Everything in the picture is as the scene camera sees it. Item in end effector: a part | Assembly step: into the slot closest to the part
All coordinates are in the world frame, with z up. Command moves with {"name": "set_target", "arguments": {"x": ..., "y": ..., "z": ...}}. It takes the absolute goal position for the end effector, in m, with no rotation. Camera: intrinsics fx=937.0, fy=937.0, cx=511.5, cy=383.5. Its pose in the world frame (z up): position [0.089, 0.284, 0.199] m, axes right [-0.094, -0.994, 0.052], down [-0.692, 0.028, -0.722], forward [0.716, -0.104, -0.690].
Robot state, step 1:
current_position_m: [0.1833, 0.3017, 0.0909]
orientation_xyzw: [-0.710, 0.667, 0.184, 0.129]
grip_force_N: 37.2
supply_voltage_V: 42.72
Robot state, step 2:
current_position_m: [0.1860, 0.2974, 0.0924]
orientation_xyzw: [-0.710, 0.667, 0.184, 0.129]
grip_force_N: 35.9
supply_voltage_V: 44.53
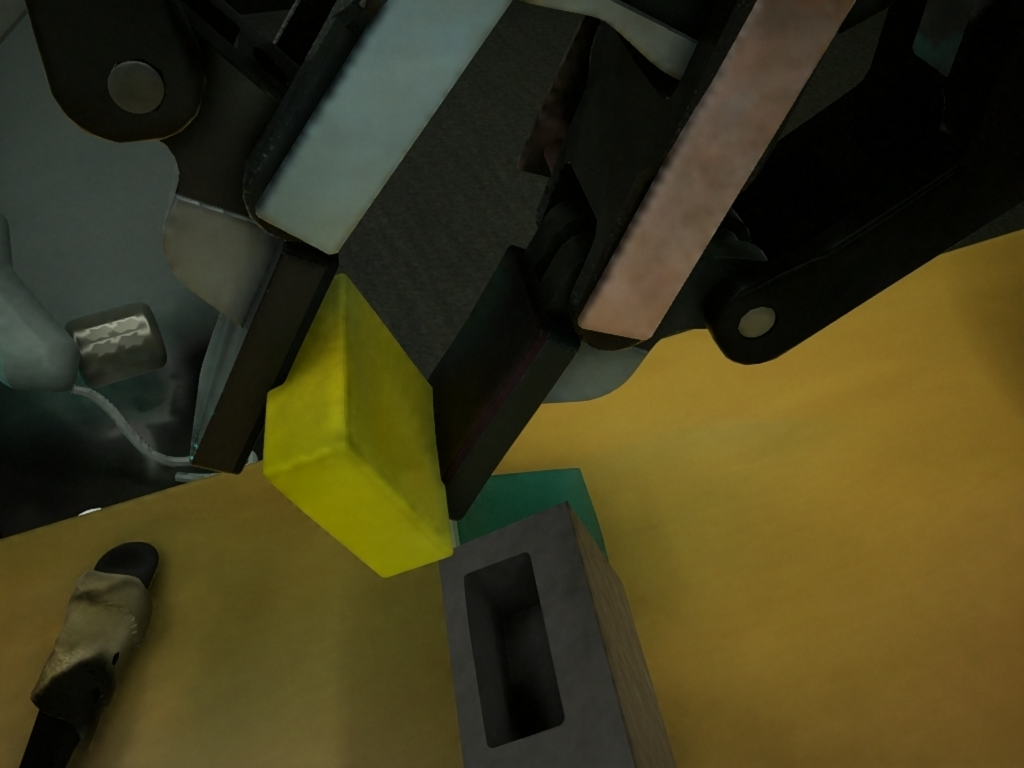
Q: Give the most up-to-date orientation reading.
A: [-0.710, 0.667, 0.184, 0.129]
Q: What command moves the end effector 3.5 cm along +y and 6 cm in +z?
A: {"name": "set_target", "arguments": {"x": 0.1860, "y": 0.3324, "z": 0.1524}}
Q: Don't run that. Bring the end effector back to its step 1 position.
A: {"name": "set_target", "arguments": {"x": 0.1833, "y": 0.3017, "z": 0.0909}}
